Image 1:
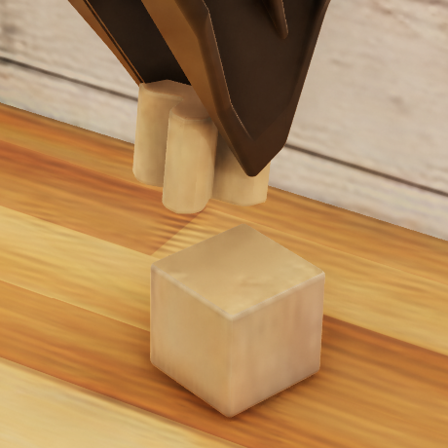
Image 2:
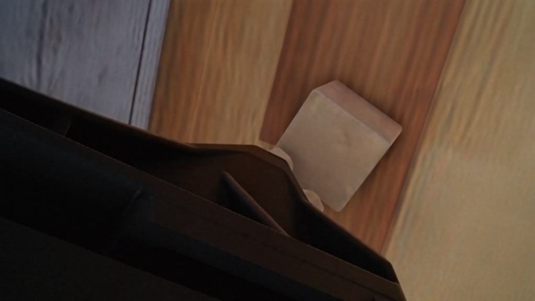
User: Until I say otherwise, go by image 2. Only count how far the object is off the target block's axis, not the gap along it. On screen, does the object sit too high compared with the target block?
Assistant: No
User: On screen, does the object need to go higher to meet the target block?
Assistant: Yes
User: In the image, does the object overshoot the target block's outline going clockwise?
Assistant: Yes.
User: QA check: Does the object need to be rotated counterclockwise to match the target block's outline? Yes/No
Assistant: Yes
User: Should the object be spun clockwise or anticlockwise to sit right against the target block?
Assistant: anticlockwise
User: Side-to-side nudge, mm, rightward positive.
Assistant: 12.5 mm
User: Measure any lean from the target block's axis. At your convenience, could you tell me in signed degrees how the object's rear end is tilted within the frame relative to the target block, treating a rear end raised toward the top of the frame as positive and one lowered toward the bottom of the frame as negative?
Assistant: +2.4°
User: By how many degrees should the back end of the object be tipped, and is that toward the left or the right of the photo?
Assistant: 5.9°, toward the right.
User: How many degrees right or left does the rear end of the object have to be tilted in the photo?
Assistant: 5.9° right.
